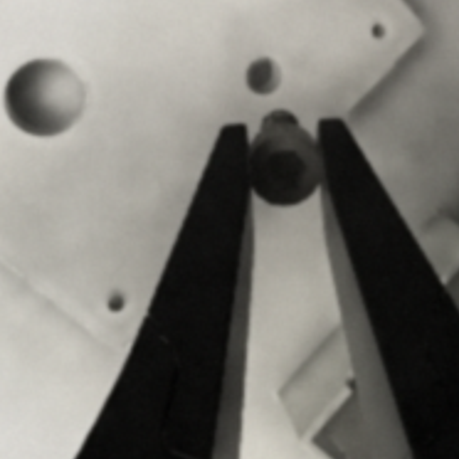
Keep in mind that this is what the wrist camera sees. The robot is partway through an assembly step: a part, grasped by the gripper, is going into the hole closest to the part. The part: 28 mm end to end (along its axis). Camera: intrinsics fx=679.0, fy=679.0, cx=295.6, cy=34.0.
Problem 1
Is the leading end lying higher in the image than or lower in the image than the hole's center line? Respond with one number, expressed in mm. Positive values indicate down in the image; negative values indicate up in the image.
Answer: 7
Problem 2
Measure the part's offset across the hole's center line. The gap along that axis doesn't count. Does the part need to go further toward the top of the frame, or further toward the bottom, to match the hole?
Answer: Further toward the top
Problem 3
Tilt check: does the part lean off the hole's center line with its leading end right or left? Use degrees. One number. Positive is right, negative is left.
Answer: 15
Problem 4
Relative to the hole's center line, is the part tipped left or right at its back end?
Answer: left
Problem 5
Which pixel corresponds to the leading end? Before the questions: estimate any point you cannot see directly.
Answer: [279, 127]
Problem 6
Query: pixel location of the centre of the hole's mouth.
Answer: [264, 76]
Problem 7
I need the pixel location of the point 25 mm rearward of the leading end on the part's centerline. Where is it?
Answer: [284, 164]
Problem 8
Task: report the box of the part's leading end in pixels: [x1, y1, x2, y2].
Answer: [260, 108, 298, 146]
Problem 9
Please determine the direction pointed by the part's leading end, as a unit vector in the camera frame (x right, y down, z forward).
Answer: [-0.06, -0.12, 0.99]
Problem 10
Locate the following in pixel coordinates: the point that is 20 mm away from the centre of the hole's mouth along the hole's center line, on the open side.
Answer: [289, 89]
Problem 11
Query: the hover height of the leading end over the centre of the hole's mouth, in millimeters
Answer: 23 mm
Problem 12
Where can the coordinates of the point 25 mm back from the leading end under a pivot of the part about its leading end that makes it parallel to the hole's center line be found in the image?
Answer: [320, 159]
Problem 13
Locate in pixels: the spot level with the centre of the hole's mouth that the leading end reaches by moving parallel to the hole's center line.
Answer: [252, 106]
